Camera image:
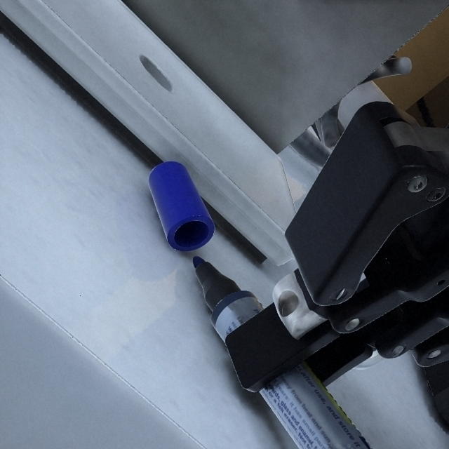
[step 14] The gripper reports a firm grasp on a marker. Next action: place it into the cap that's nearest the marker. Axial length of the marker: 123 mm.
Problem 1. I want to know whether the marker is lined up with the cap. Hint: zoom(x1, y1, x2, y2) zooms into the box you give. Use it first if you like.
zoom(130, 190, 250, 310)
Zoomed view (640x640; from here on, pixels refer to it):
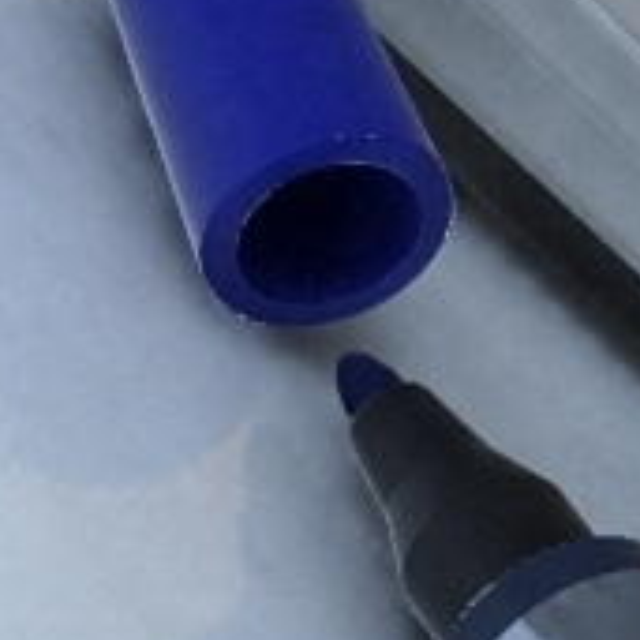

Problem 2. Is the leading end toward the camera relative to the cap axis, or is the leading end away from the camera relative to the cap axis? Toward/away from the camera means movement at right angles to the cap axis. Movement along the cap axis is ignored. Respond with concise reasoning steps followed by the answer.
Leading end at (345, 358), cap at (329, 234)
Gap along the axis ≈ 4.2 mm
Pushed straight in, it lands at (328, 316)
Its miss has a component of 75.7 px away from the camera
Scale that way ≈ 9.47 px/mm
Offset = 75.7 / 9.47 = 8.0 mm
Answer: away

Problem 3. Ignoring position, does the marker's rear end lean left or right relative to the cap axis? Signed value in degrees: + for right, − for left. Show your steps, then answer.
Leading end at (345, 358)
20 mm back along its center line: (479, 538)
If it were straight, that would be at (429, 561)
The difference has a component of 54.4 px right
At about 14.64 px/mm, that's 54.4 / 14.64 = 3.7 mm
Its rear end leans asin(3.7 / 20) = 11° that way, so its leading end points left
Answer: 11

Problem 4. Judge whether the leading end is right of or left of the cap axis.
left
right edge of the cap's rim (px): (418, 197)
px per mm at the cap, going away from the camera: 9.6
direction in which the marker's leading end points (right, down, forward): [-0.48, -0.60, 0.65]
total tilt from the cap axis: 11°
